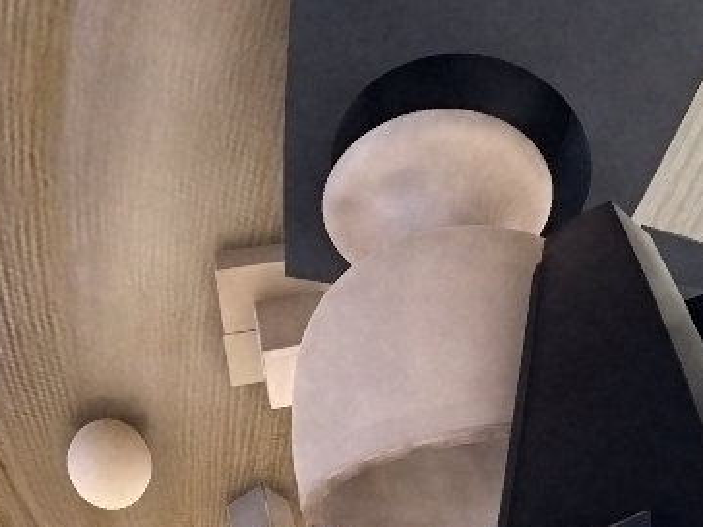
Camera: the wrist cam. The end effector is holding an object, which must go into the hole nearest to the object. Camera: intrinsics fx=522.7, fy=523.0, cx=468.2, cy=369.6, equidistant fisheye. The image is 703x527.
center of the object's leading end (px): [438, 203]
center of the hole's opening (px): [460, 177]
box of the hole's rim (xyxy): [331, 53, 590, 273]
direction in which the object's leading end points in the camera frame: [-0.14, -0.85, 0.51]
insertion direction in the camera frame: [0.04, -0.79, 0.61]
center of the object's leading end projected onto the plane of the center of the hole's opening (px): [441, 179]

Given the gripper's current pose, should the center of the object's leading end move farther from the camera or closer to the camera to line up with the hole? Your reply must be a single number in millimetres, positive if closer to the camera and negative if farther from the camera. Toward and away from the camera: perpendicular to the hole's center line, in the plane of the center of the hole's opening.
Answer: 1.1

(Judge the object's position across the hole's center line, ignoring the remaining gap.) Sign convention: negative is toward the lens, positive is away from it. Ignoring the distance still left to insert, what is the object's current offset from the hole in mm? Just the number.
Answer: 1.1

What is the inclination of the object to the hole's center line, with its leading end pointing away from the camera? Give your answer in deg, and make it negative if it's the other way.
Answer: -6

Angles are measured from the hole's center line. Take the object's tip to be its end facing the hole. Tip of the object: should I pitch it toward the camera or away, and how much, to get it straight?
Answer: Away, 6°
